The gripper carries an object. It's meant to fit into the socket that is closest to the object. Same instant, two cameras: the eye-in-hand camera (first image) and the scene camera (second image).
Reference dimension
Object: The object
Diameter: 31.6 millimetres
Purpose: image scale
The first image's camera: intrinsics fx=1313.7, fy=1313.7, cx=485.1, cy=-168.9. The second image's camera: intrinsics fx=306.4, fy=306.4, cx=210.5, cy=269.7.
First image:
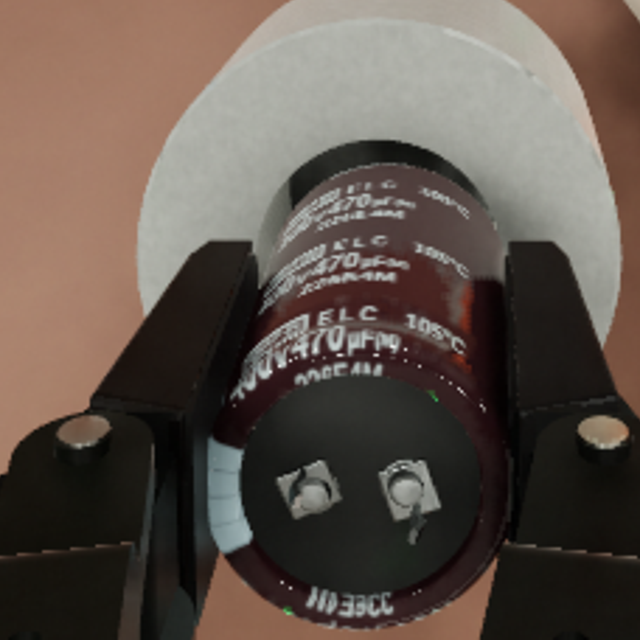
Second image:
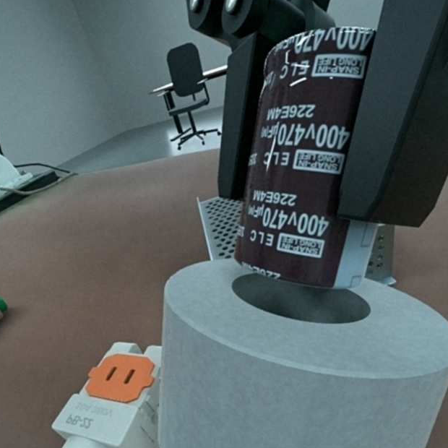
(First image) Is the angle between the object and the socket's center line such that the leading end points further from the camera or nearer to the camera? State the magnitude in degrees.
4° nearer

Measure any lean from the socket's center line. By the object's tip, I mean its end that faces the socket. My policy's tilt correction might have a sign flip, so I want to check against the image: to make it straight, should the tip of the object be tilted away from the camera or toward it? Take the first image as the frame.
The tip should be tilted away from the camera.
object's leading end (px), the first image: [389, 273]
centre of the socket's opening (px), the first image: [378, 259]
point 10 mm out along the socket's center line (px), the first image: [372, 289]
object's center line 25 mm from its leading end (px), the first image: [375, 374]
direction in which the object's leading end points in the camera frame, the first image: [-0.01, -0.13, 0.99]
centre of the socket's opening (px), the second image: [297, 292]
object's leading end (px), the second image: [294, 269]
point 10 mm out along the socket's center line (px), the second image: [304, 254]
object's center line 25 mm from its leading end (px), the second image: [316, 167]
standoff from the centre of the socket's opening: 6 mm
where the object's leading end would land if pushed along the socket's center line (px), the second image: [290, 290]
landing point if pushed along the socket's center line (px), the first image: [392, 257]

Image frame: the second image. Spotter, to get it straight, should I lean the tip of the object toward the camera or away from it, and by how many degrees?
Away from the camera, 4°
